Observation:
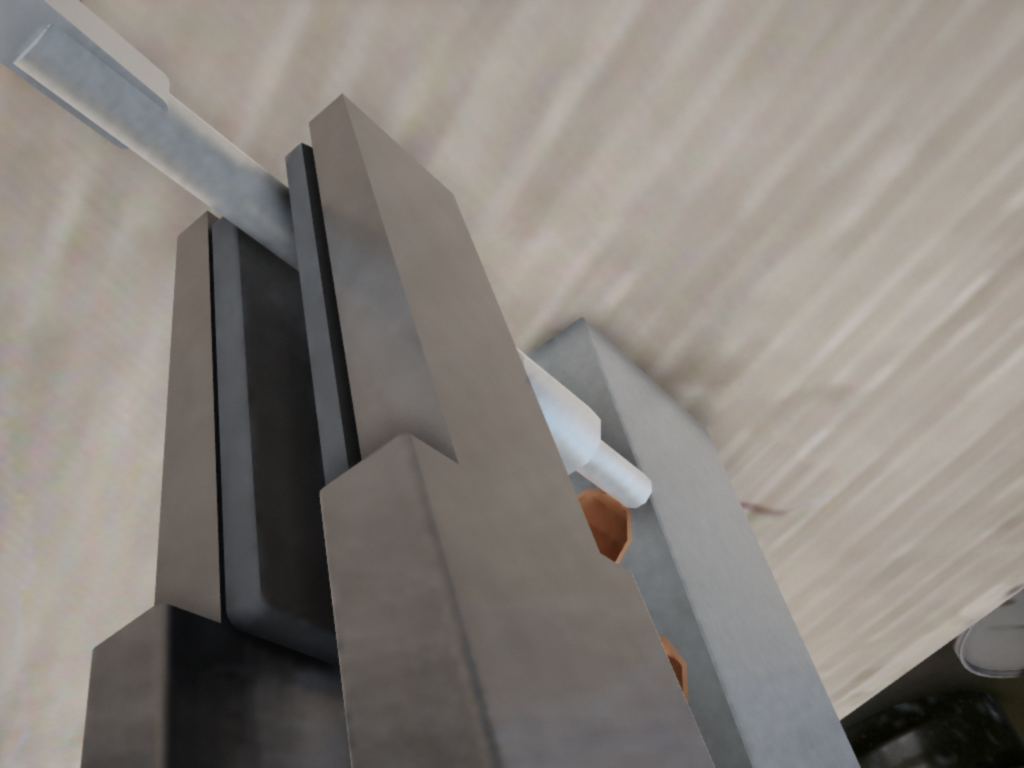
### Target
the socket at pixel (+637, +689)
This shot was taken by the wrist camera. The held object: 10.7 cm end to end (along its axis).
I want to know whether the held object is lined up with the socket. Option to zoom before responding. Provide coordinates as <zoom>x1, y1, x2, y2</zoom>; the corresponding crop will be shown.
<zoom>390, 178, 980, 768</zoom>
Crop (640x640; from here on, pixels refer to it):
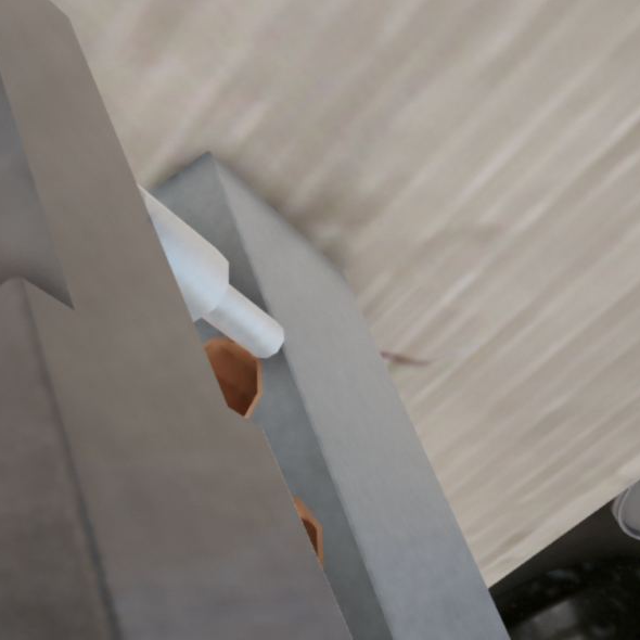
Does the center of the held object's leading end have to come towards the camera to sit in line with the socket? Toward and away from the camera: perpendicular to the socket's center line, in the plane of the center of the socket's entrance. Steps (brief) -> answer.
Leading end at (266, 339), socket at (268, 555)
Gap along the axis ≈ 6.8 mm
Pushed straight in, it lands at (295, 361)
Its miss has a component of 75.3 px away from the camera
Scale that way ≈ 7.2 px/mm
Offset = 75.3 / 7.2 = 10.5 mm
Answer: yes
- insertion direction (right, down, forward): [0.59, 0.45, 0.66]
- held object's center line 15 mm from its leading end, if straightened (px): (195, 286)
